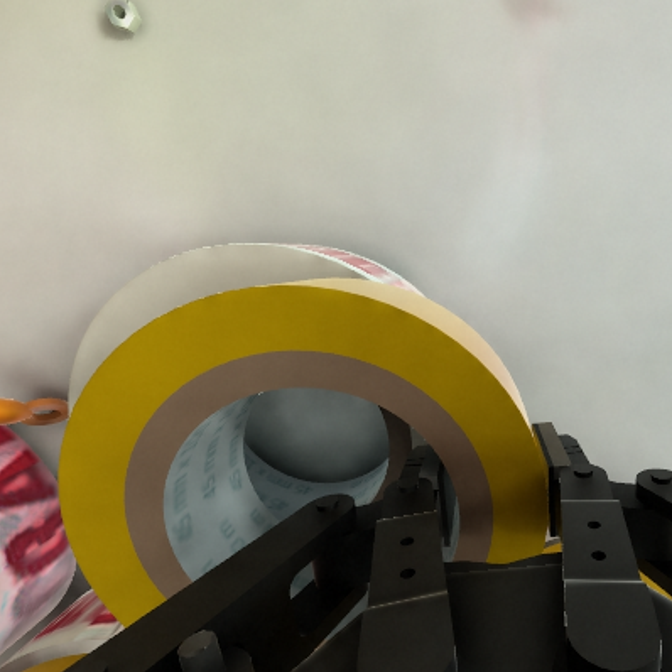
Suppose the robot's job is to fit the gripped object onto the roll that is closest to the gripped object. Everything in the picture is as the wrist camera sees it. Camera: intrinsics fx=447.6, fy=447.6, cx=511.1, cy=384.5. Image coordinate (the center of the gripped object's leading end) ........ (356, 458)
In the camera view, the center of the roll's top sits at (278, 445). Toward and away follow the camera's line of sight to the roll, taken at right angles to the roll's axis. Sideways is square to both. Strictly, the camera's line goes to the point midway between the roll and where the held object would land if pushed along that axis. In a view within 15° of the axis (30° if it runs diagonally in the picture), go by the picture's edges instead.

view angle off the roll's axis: 33.3°
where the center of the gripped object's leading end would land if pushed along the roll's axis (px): (357, 456)
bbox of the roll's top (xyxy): [66, 242, 472, 601]
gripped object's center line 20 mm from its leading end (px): (340, 484)
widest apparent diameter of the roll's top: 415 px
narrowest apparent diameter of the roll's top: 349 px
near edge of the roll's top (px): (396, 295)
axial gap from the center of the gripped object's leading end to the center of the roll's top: 2 mm
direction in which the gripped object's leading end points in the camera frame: [-0.08, -0.27, 0.96]
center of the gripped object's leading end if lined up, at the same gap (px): (275, 447)

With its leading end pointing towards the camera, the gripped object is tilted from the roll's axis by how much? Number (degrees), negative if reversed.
-1.4
